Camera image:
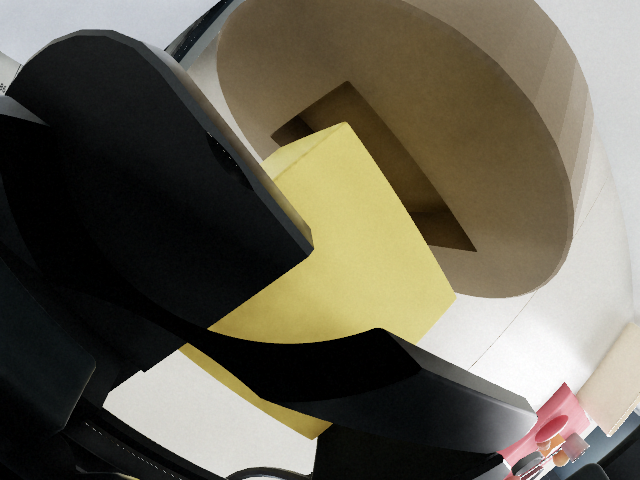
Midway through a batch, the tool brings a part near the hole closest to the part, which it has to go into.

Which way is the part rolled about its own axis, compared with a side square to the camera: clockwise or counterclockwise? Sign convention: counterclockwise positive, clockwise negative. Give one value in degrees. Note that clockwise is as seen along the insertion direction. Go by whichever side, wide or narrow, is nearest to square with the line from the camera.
-23

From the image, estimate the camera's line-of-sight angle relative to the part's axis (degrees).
72°

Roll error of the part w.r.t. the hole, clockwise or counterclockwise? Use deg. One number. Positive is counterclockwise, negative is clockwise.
0

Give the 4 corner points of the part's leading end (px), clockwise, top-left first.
(280, 146), (347, 119), (459, 297), (364, 255)

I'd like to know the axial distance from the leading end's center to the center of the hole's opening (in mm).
6.8 mm

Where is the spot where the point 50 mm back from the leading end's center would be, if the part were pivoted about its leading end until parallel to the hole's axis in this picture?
(264, 335)

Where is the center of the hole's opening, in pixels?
(362, 183)

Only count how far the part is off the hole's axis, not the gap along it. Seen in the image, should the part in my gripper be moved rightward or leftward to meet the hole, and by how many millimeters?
Leftward, 4.8 mm

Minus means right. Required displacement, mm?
4.8 mm

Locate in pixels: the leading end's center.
(359, 211)

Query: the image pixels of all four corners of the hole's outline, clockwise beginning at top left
(269, 135), (347, 79), (477, 252), (368, 236)

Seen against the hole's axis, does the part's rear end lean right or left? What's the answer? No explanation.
Left

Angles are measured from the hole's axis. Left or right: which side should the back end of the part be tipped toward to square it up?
Right

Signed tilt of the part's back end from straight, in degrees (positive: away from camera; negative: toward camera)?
+3°

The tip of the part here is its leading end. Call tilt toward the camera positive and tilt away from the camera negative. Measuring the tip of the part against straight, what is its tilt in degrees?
+3°

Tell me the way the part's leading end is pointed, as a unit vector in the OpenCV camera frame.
[0.72, -0.68, 0.16]

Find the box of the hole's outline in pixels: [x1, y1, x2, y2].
[269, 79, 477, 252]

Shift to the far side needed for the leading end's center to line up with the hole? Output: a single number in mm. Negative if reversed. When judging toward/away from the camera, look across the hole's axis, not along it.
-3.3
